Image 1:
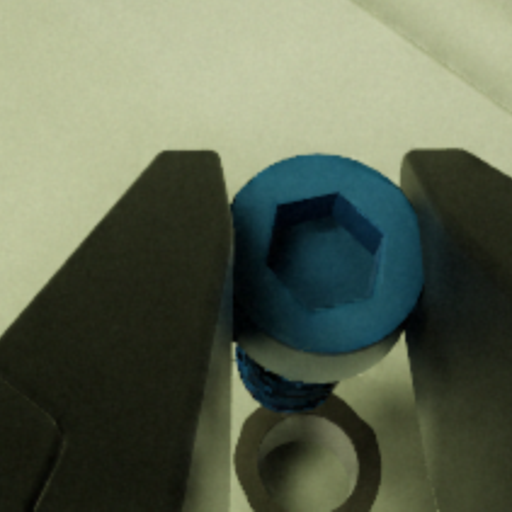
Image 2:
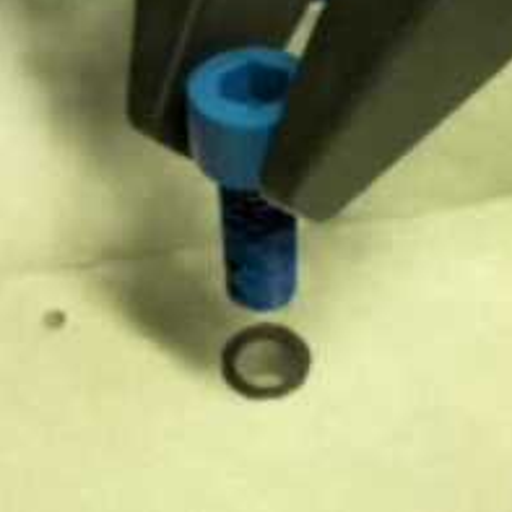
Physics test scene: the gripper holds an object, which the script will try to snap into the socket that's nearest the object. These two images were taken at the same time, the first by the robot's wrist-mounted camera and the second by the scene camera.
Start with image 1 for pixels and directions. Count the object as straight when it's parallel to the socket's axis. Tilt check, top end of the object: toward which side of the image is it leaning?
Right
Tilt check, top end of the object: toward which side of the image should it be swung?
Left
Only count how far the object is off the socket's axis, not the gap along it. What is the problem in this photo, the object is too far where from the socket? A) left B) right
A
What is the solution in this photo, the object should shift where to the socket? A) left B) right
B
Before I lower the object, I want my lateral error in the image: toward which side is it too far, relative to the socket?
The left.
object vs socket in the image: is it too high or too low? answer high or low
high
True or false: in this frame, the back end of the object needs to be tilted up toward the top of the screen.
True
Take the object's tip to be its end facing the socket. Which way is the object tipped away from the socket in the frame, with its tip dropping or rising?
rising
